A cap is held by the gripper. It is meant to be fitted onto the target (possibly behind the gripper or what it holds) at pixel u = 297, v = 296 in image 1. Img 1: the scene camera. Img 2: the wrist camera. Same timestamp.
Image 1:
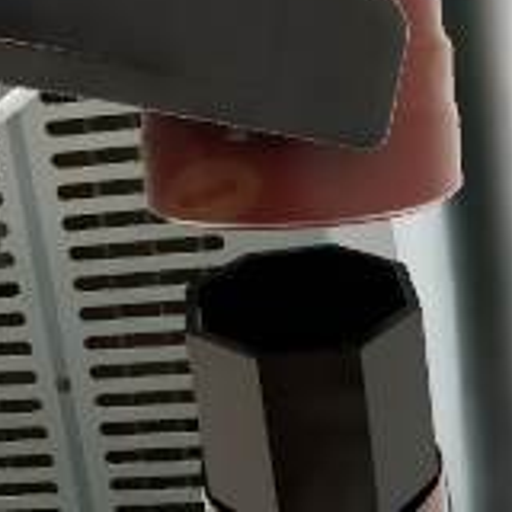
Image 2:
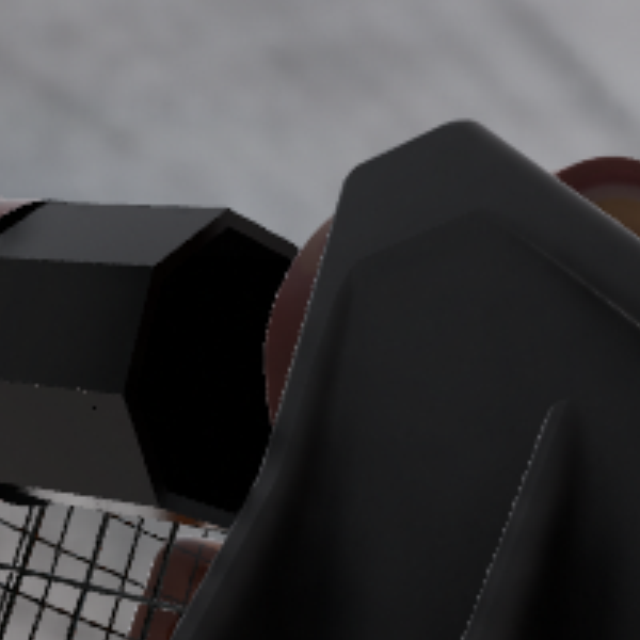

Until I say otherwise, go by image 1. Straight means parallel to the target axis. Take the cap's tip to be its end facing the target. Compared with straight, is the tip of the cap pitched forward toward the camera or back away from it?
The tip is pitched forward toward the camera.
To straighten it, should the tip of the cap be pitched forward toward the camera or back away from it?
The tip should be pitched back away from the camera.
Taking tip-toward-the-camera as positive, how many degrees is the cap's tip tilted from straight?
16 degrees
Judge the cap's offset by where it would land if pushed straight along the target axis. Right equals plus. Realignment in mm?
-1.7 mm
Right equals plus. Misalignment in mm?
1.7 mm
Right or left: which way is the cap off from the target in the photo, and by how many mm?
Right, 1.7 mm
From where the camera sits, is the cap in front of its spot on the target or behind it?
in front
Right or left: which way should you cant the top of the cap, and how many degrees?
Left, 2 degrees
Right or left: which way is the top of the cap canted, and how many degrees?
Right, 2 degrees
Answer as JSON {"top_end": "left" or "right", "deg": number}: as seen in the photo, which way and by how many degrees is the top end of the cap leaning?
{"top_end": "right", "deg": 2}
